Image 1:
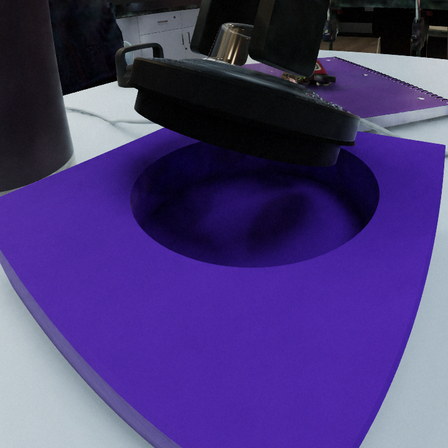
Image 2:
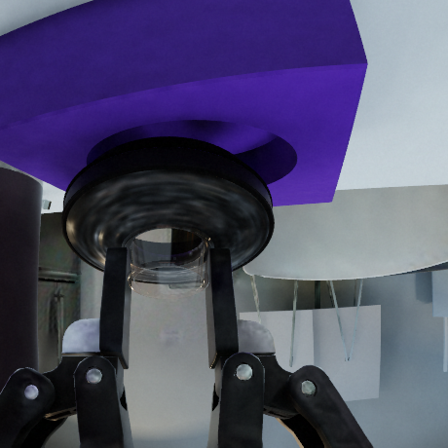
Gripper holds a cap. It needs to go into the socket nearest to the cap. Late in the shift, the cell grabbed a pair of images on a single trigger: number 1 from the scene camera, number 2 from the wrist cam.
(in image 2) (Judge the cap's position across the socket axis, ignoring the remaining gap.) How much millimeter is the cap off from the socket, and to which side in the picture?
9 mm to the left

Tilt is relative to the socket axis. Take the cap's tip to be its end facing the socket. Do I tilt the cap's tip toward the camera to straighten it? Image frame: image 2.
Yes.

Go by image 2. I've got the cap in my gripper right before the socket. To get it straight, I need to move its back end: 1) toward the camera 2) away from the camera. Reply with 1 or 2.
2

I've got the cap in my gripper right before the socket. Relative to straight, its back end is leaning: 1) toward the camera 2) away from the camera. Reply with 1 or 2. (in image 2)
1
